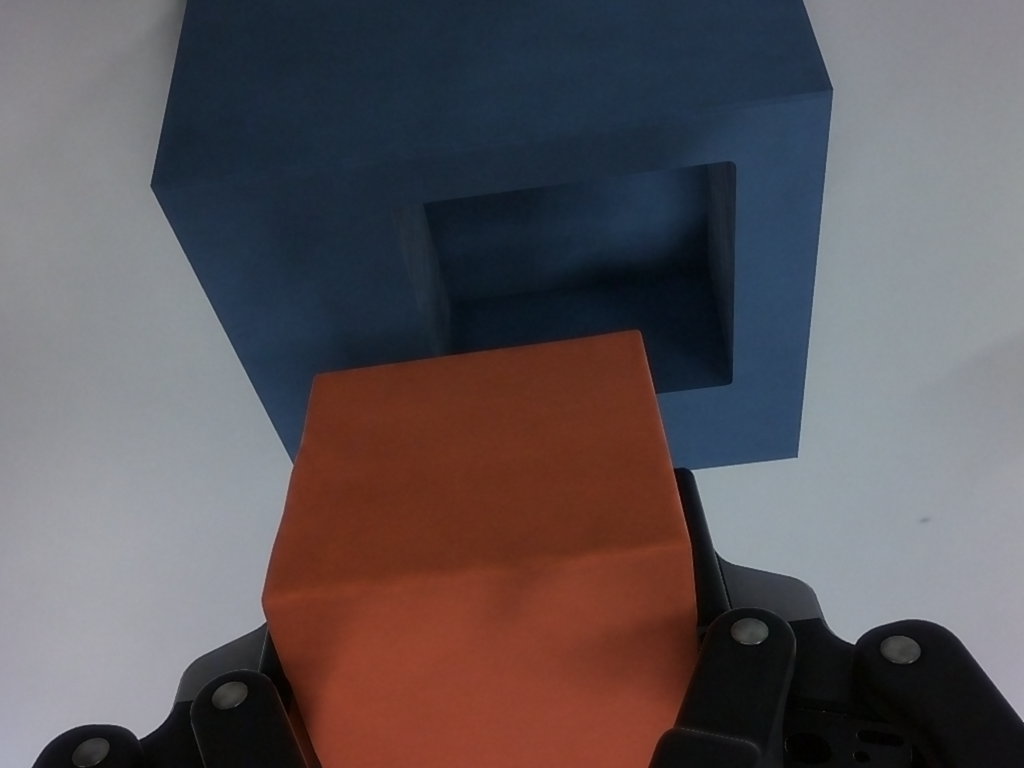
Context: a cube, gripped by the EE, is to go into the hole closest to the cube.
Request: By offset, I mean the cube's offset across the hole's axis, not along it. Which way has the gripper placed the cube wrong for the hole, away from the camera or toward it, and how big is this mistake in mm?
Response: Away from the camera, 20.6 mm.
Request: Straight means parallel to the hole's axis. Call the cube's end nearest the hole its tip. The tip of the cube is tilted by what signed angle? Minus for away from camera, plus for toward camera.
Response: -20°
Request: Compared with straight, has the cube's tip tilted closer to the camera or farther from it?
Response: Farther from the camera.
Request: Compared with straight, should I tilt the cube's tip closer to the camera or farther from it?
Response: Closer to the camera.
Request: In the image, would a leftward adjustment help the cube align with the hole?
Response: No
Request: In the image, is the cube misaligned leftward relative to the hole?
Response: Yes
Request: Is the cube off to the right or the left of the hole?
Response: It's off to the left.
